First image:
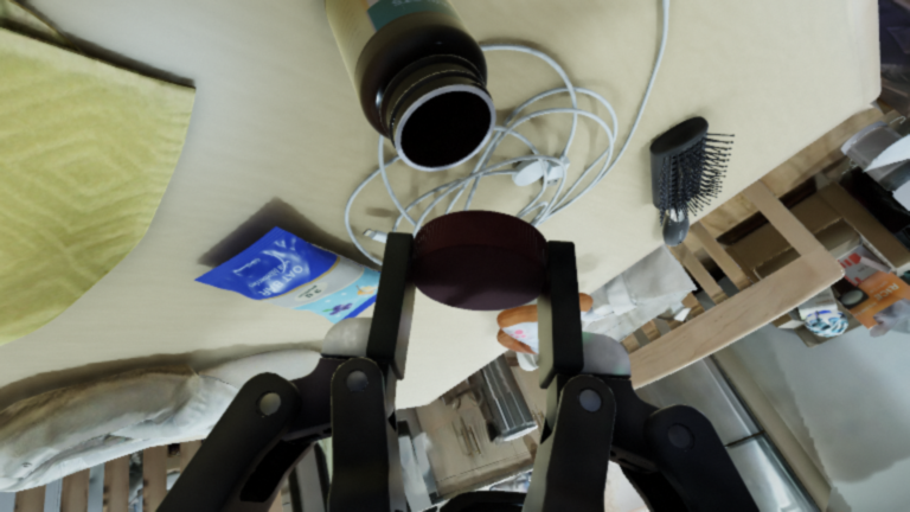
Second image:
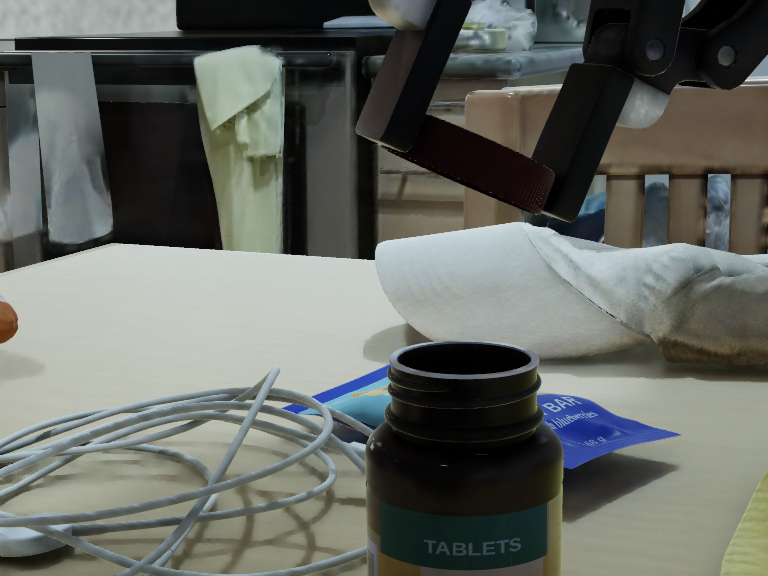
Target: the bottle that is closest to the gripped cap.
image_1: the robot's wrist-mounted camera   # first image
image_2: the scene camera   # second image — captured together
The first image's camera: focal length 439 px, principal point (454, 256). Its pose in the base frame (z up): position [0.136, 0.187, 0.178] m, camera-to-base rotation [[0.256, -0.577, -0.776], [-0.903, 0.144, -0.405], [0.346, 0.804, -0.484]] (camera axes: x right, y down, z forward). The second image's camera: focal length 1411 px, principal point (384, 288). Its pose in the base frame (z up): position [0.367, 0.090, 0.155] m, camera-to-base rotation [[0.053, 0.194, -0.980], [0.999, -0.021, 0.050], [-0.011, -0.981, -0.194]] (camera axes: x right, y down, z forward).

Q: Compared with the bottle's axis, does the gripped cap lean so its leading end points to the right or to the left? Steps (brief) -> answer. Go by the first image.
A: Leading end at (480, 251)
10 mm back along its center line: (478, 280)
If it were straight, that would be at (492, 278)
The difference has a component of 13.4 px to the left
At about 3.39 px/mm, that's 13.4 / 3.39 = 4.0 mm
Its back end leans asin(4.0 / 10) = 24° that way, so its leading end points to the right
=> Right

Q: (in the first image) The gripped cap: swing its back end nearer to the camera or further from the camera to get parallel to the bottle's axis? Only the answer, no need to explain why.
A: Further

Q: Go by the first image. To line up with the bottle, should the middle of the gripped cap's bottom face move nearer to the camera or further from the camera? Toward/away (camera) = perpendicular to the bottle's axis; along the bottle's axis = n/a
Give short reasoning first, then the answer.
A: The first image: leading end at (480, 251), bottle at (447, 132)
The second image: leading end at (460, 181), bottle at (464, 357)
Let g be the gap along the axis, d the offset away from the first image's camera, and s the offset to the right in the first image
s ≈ -7.0 mm
In the first image it looks 35.7 mm out along the axis: 0.72 g + 0.69 d + 0.02 s = 35.7
In the second image it looks 41.7 mm out along the axis: 0.97 g + 0.19 d - 0.15 s = 41.7
Solving: g = 39.9 mm, d = 10.3 mm
=> Nearer
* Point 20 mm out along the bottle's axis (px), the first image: (468, 176)
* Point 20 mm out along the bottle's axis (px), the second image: (464, 273)
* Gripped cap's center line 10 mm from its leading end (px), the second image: (476, 142)
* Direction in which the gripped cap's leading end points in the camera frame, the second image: [-0.40, 0.92, 0.06]
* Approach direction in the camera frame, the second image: [0.01, 0.98, 0.19]
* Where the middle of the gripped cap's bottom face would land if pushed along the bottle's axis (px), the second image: (460, 345)
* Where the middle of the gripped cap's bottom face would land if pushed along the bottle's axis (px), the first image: (437, 160)

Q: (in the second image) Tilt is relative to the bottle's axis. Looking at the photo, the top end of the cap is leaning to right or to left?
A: right

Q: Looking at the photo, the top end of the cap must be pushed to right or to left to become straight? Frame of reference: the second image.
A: left
